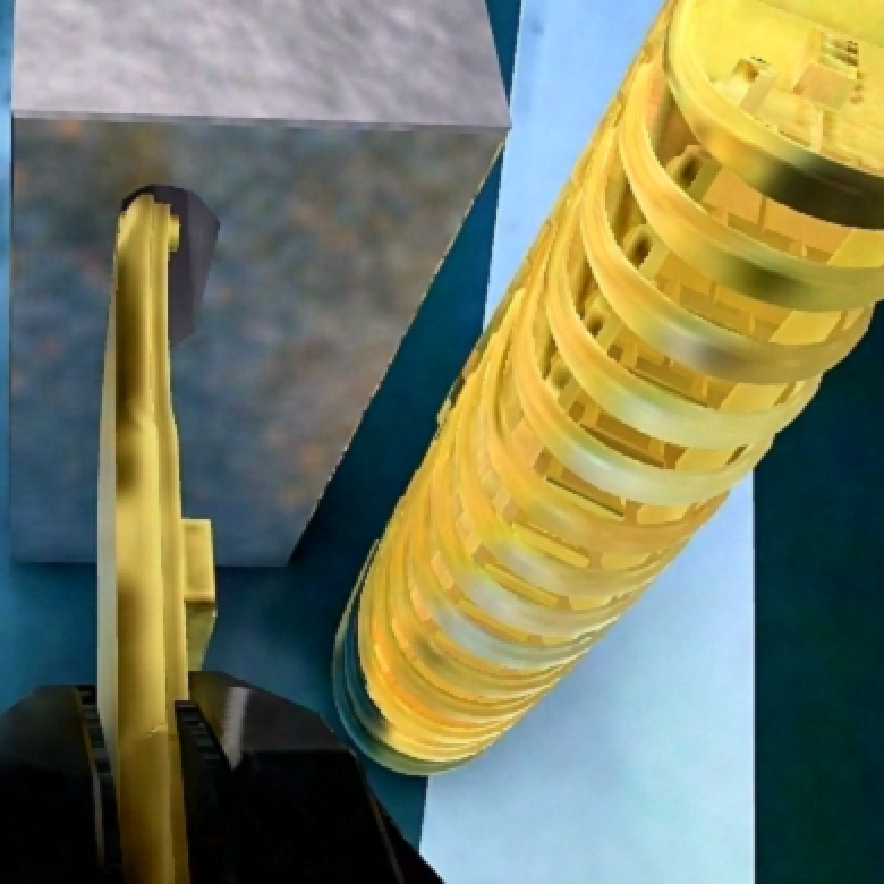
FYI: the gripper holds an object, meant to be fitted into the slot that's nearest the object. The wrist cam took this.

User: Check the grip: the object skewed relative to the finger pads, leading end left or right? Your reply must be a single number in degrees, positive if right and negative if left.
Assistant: 0
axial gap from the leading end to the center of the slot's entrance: 1 mm
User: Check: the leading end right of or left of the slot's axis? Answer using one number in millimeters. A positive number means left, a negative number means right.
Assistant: +2
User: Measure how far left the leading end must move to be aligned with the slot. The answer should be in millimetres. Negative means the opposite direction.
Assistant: -2
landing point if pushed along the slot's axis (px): (139, 231)
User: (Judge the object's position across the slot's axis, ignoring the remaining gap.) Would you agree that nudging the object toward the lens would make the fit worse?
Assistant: Yes
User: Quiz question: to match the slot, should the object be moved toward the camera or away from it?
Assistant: Away from it
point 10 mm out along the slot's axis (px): (162, 353)
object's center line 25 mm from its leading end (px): (144, 424)
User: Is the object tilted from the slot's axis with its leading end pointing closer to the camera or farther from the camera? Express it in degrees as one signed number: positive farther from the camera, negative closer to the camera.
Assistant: +8
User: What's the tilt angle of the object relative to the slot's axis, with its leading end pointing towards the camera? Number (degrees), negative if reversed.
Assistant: -8
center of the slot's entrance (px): (159, 280)
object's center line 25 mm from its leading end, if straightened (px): (145, 442)
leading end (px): (139, 240)
